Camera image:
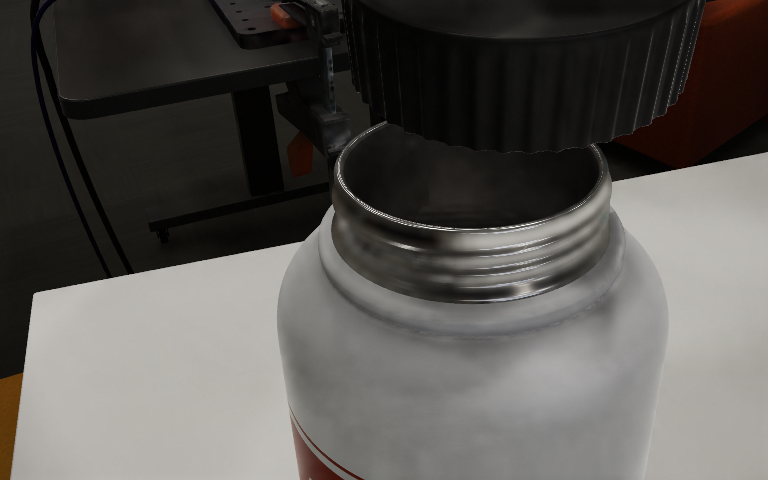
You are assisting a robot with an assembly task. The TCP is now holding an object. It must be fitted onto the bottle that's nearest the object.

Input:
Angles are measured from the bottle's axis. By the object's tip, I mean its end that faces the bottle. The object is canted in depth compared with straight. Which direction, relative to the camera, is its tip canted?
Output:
Away from the camera
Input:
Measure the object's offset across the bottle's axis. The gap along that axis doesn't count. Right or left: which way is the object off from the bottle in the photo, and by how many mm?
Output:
Right, 9.0 mm
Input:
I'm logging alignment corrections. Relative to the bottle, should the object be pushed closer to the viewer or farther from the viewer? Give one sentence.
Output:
It should be pushed closer to the viewer.
